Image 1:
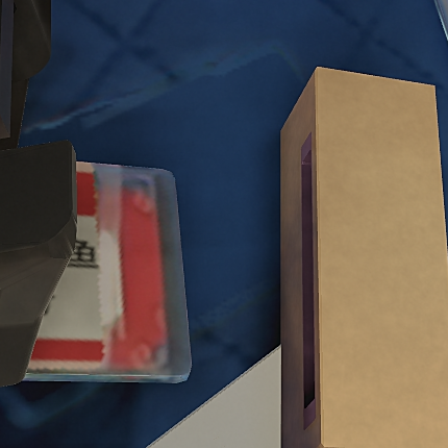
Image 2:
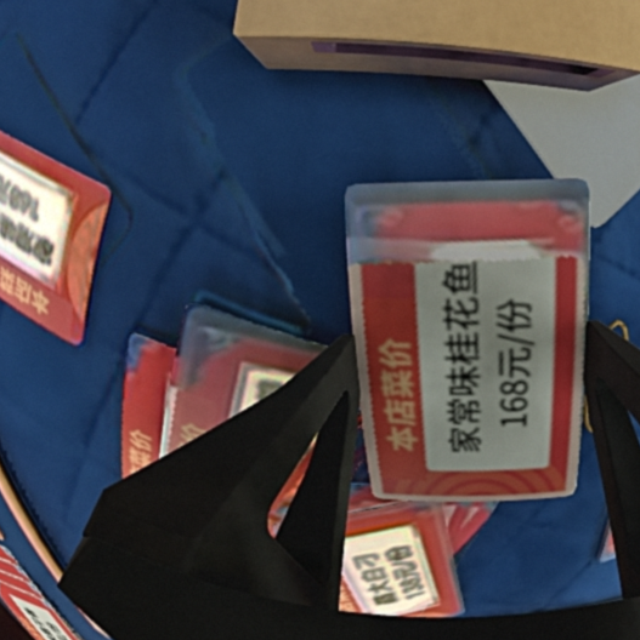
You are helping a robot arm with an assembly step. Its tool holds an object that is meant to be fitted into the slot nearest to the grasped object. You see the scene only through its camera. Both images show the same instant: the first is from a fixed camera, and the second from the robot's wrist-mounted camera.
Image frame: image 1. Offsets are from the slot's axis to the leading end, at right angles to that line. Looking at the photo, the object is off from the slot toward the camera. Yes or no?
No

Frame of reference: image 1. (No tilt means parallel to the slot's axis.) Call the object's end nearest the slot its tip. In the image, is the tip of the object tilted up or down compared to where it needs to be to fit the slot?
up

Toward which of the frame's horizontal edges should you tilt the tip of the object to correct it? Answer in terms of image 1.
Toward the bottom edge

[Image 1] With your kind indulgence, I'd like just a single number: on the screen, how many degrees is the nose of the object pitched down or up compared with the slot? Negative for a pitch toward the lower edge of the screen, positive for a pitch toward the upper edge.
+2.4°

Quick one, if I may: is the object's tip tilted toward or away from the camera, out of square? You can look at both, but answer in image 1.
Away

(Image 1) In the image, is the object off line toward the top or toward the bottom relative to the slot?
Toward the bottom

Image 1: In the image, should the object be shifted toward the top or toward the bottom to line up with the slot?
Toward the top

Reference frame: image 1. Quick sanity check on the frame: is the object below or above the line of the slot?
Below
